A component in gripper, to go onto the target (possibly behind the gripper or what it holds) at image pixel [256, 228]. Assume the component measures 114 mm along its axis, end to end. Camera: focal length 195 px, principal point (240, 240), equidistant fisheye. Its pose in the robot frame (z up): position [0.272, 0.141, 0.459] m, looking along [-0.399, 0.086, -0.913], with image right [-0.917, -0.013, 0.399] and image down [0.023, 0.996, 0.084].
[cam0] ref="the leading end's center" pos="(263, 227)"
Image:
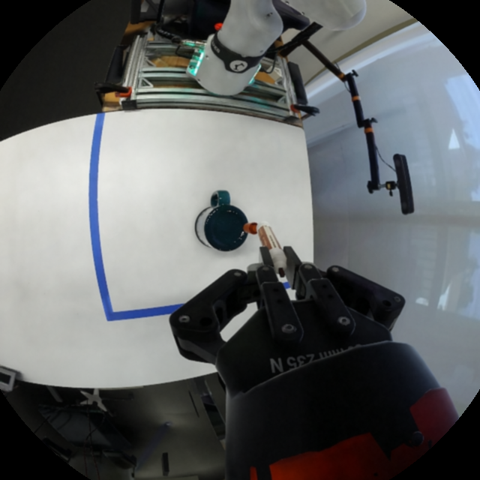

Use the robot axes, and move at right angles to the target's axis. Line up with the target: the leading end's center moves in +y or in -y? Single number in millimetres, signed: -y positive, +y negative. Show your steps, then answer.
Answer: Move down in the image ≈ 1.7 mm, along [0.05, 1.00, 0.00]
Move away from the camera ≈ 7.9 mm, along [-1.00, 0.05, 0.00]
y: 1.7 × 1.0 + 7.9 × 0.05 = 2.1 mm
Answer: -2.1

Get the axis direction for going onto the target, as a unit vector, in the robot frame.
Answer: [0.00, 0.00, -1.00]

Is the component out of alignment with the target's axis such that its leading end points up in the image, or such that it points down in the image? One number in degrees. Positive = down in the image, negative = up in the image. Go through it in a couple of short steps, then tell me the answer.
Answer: Leading end at (263, 227)
50 mm back along its center line: (269, 243)
If it were straight, that would be at (287, 229)
The difference has a component of 14.9 px down in the image
At about 0.97 px/mm, that's 14.9 / 0.97 = 15.4 mm
Its back end leans asin(15.4 / 50) = 18° that way, so its leading end points up in the image
Answer: -18

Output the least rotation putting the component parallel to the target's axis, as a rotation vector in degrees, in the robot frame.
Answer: [17, -22, 0]

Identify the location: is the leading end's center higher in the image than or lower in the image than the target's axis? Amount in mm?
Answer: Higher, 1.7 mm

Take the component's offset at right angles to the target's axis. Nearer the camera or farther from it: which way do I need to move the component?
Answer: Farther from it.

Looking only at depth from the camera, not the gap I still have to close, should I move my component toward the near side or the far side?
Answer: Toward the far side.

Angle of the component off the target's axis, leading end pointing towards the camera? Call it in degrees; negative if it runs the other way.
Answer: -21

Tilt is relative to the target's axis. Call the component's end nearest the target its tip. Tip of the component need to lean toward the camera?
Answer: Yes
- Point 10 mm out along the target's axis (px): (259, 228)
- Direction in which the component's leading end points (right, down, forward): [-0.02, -0.37, 0.93]
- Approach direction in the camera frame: [-0.40, -0.08, 0.91]

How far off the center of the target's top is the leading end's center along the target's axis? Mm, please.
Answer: Hard to tell from this far: roughly 28 to 57 mm. A closer look would settle it.
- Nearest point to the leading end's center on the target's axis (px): (268, 229)
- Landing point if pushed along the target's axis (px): (251, 227)
